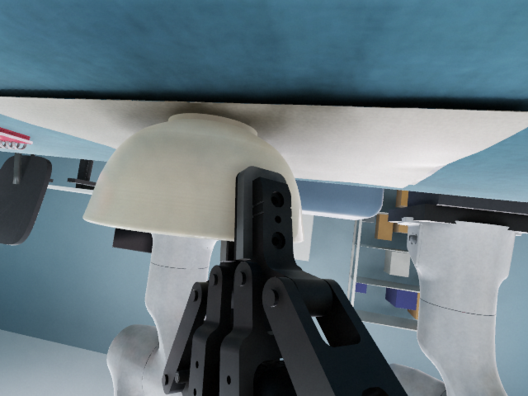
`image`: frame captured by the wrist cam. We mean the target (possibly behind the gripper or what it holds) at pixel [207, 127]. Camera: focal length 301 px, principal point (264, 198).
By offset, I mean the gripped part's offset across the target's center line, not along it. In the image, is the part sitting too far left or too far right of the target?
Right

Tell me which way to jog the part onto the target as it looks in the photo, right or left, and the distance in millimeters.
Left, 3.8 millimeters

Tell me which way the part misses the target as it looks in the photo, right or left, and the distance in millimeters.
Right, 3.8 millimeters

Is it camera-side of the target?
Yes.
